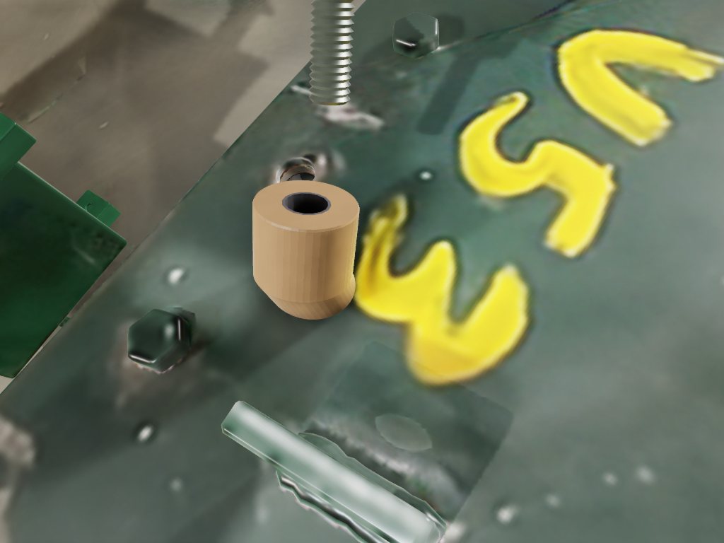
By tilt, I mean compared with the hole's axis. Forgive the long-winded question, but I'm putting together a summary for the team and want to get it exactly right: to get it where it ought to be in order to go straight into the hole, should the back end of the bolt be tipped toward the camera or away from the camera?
Toward

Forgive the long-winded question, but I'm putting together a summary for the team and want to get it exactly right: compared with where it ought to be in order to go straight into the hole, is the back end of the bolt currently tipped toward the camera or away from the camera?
Away

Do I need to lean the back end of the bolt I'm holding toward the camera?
Yes.

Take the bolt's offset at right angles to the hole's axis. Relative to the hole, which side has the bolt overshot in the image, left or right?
Right

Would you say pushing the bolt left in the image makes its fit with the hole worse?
No

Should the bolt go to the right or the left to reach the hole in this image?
The left

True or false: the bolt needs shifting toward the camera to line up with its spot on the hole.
False

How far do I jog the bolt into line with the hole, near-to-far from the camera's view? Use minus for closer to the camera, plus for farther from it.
+2 mm

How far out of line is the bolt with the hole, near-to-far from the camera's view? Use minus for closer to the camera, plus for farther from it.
-2 mm

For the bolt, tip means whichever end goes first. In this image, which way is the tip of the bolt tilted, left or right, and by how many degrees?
Right, 1.9 degrees

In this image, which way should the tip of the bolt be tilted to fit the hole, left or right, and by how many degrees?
Left, 1.9 degrees
